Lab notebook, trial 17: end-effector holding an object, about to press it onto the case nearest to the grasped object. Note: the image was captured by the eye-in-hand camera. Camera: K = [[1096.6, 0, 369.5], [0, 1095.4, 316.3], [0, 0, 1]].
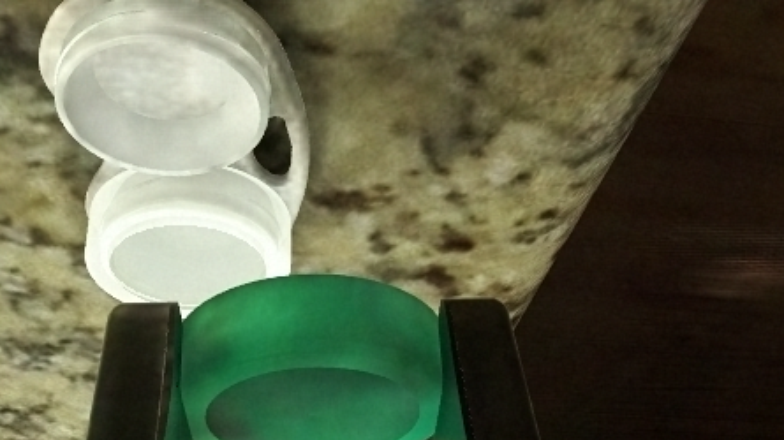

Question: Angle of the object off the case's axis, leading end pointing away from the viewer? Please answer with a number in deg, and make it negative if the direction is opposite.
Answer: 1

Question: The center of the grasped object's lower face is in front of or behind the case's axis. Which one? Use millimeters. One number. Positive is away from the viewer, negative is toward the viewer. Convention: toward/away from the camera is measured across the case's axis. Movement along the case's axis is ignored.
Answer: 0.2

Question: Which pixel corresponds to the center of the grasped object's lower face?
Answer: x=311, y=346

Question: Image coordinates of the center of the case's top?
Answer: x=163, y=112

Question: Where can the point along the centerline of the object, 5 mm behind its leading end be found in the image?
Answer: x=312, y=385

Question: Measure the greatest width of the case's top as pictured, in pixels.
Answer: 217

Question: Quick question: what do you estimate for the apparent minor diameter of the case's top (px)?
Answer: 139

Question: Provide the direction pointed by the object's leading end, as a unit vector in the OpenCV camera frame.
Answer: [-0.05, -0.86, 0.51]

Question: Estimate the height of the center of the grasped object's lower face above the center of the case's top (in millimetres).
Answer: 33.0

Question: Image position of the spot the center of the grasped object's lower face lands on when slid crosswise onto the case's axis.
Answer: x=143, y=338

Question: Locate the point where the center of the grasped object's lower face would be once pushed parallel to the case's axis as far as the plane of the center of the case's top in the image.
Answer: x=310, y=122
